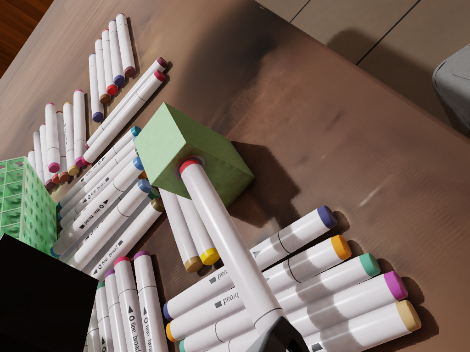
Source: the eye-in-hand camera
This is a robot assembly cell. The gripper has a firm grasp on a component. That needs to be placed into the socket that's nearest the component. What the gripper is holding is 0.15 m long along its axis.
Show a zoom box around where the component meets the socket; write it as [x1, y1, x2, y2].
[150, 150, 250, 250]
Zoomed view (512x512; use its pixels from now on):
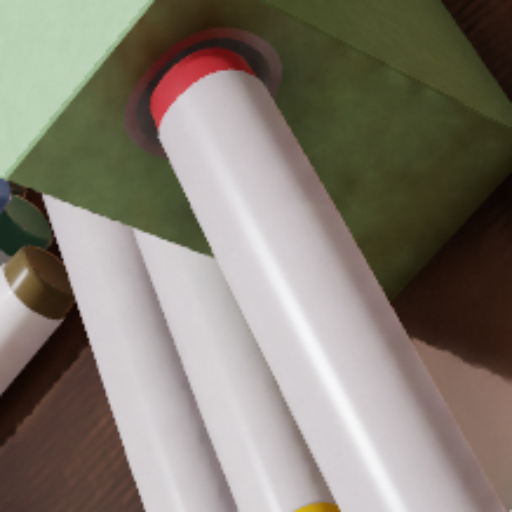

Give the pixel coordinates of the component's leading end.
(197, 84)

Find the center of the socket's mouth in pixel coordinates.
(203, 95)

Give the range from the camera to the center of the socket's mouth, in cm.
26.6 cm

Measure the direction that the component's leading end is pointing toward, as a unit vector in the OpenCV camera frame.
[-0.43, -0.68, 0.59]

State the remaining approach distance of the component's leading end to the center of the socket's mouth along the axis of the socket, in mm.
1.8 mm

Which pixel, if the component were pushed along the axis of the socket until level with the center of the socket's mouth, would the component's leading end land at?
(193, 76)

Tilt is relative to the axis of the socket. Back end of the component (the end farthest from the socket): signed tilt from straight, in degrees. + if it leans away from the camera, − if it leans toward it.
6°

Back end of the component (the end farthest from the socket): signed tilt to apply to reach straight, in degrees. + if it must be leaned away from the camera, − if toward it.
-6°

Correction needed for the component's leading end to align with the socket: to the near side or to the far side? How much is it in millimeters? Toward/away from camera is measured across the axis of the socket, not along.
far side, 4.0 mm

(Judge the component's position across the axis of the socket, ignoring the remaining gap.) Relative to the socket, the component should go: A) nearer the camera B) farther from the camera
B
